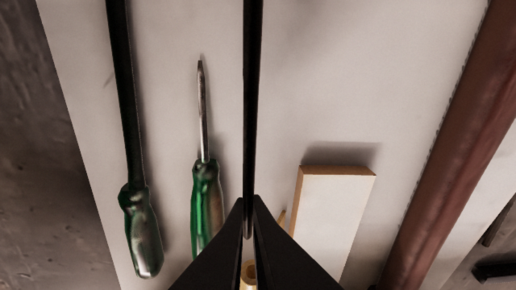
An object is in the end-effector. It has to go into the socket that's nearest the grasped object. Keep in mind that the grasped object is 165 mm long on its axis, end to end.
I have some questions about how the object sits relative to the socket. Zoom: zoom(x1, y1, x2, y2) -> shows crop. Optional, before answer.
zoom(200, 180, 310, 290)
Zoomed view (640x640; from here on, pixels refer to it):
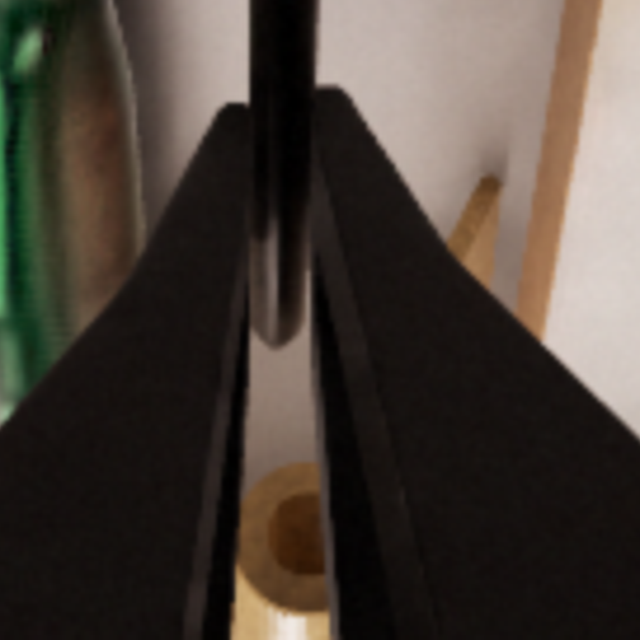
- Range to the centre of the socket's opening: 15.3 cm
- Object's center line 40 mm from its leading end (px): (283, 79)
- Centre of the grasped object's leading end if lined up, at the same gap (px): (314, 397)
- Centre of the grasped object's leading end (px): (276, 344)
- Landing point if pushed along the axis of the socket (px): (274, 476)
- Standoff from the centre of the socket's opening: 22 mm

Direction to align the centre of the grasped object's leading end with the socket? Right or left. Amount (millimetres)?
Right, 4 mm

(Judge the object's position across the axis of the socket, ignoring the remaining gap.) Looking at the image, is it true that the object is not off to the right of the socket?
Yes
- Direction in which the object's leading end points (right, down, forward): [-0.04, 0.87, 0.48]

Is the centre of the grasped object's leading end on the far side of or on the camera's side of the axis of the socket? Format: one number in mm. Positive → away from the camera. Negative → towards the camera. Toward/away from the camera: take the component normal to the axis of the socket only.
7

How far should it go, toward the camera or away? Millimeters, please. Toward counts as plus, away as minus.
+7 mm
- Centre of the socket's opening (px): (309, 532)

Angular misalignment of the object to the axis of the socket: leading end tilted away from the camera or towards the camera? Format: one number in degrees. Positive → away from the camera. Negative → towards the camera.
6

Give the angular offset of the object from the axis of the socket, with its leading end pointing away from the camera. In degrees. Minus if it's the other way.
6
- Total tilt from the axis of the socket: 6°
